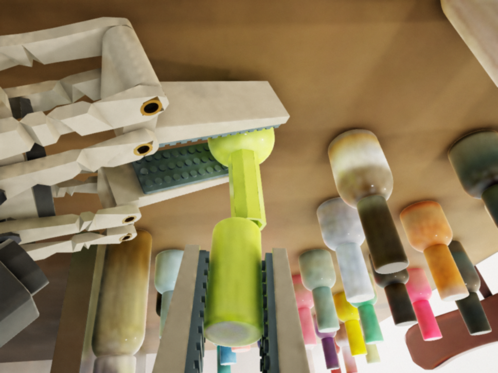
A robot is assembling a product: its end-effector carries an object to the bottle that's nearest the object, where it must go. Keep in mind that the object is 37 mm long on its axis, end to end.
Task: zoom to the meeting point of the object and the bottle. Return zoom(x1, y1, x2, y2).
zoom(160, 173, 360, 373)
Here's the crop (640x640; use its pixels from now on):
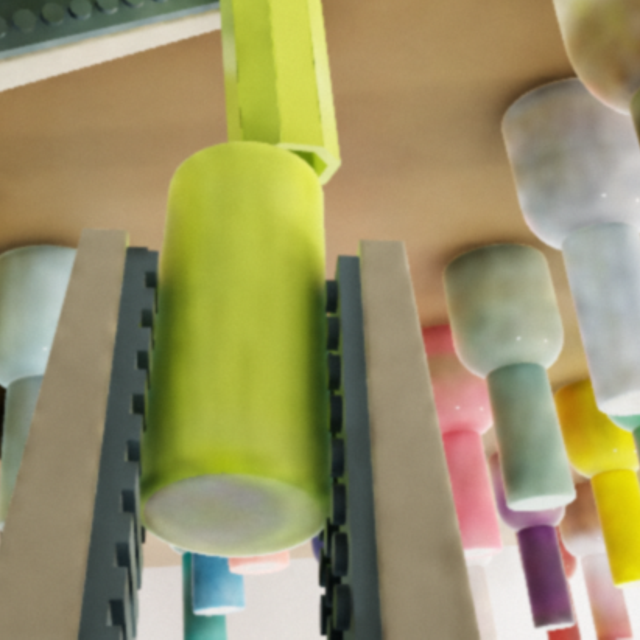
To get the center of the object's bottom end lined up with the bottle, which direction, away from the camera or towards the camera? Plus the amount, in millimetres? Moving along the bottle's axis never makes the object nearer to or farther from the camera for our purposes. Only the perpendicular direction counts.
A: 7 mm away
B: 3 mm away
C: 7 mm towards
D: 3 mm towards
A
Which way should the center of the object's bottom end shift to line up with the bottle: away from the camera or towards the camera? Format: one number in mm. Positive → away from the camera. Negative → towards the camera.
+7
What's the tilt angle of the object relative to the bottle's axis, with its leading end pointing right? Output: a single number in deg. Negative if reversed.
+5
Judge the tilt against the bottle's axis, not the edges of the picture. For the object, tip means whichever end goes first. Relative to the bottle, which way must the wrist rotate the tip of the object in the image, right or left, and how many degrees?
Left, 5 degrees
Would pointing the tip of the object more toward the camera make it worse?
No
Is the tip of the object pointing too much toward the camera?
No
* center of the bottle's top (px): [285, 169]
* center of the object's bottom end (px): [246, 189]
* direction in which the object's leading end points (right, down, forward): [0.01, -0.67, 0.74]
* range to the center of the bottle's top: 13.5 cm
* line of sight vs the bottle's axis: 62°
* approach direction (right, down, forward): [-0.09, -0.82, 0.57]
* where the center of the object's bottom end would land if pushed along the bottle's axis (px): [242, 143]
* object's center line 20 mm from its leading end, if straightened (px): [259, 368]
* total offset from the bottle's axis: 8 mm
